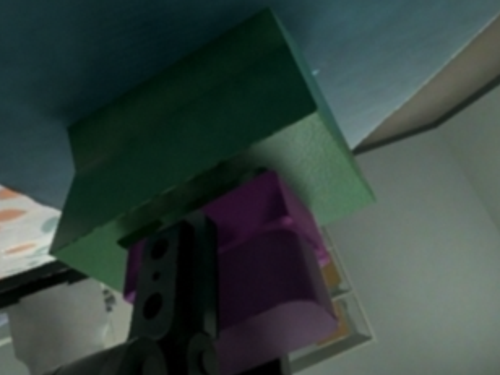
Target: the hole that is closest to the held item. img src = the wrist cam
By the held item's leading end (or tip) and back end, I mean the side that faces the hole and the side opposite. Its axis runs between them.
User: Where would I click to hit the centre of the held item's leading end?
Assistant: [220, 232]
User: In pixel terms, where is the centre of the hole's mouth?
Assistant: [211, 229]
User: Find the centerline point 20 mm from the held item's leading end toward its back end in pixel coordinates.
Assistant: [226, 283]
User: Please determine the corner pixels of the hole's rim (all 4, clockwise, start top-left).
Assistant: [113, 242], [263, 164], [309, 216], [171, 278]
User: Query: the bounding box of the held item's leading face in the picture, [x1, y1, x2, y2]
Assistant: [125, 167, 315, 283]
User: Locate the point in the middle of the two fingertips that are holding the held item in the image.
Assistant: [217, 266]
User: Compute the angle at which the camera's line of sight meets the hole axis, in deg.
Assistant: 54
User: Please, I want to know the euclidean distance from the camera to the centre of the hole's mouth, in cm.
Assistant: 14.6 cm
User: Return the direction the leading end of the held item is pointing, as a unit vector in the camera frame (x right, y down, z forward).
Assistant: [-0.11, -0.59, 0.80]
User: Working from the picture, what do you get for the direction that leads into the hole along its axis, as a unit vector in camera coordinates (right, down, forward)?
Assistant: [-0.08, -0.61, 0.79]
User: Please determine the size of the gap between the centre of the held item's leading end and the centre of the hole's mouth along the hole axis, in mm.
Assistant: 2.3
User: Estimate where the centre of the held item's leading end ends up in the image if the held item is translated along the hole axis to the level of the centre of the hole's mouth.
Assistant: [220, 227]
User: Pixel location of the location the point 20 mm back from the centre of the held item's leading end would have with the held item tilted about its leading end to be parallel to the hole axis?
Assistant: [225, 283]
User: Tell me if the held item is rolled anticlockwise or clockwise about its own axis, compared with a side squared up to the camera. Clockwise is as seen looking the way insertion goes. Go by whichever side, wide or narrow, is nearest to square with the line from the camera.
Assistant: anticlockwise
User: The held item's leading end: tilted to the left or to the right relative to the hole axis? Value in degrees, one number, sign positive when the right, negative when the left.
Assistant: -2
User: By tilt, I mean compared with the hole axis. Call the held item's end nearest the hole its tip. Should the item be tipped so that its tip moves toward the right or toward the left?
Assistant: Its tip should move toward the right.
